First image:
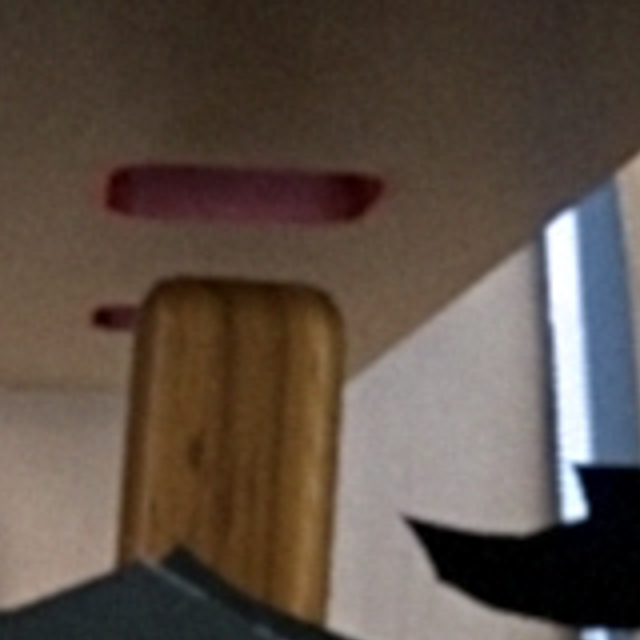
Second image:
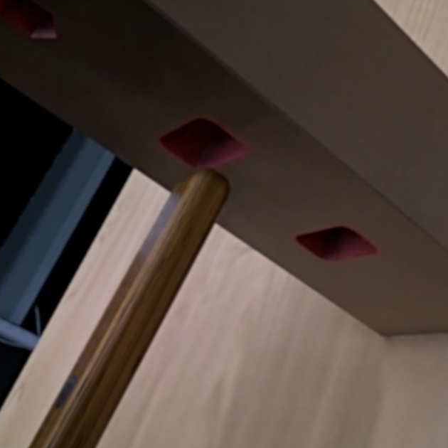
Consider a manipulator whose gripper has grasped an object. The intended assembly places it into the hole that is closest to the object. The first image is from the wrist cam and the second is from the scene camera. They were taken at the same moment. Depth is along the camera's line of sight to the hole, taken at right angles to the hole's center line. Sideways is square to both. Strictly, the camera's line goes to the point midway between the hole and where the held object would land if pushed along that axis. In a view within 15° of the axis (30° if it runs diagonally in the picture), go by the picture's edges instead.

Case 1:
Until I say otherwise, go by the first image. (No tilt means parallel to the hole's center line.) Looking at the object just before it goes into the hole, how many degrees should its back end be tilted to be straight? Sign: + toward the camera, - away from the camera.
-2°
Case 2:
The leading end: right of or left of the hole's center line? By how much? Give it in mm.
0.0 mm
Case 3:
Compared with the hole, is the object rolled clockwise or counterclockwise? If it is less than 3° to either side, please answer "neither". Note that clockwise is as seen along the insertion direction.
counterclockwise
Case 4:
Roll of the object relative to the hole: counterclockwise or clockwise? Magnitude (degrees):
counterclockwise, 7°
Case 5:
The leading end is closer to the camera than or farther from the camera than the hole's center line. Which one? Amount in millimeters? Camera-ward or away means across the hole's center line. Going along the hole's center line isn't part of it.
farther, 4.8 mm
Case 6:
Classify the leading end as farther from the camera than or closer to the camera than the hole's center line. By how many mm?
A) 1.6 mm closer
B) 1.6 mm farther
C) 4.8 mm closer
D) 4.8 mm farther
D
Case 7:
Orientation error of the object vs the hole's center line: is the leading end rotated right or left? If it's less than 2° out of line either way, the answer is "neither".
right
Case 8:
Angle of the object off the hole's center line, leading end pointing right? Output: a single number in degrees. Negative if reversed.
4
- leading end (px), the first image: (243, 282)
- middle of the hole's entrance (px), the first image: (242, 197)
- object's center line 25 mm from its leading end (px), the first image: (222, 573)
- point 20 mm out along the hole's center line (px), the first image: (243, 434)
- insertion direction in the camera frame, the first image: [0.00, -0.96, 0.27]
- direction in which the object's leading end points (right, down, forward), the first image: [0.07, -0.95, 0.30]
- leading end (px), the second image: (209, 176)
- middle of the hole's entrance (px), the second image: (202, 145)
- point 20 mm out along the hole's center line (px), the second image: (166, 215)
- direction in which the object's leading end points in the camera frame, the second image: [0.36, -0.82, 0.45]
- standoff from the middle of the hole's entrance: 6.1 mm
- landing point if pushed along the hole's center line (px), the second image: (219, 156)
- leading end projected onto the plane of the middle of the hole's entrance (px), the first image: (243, 214)
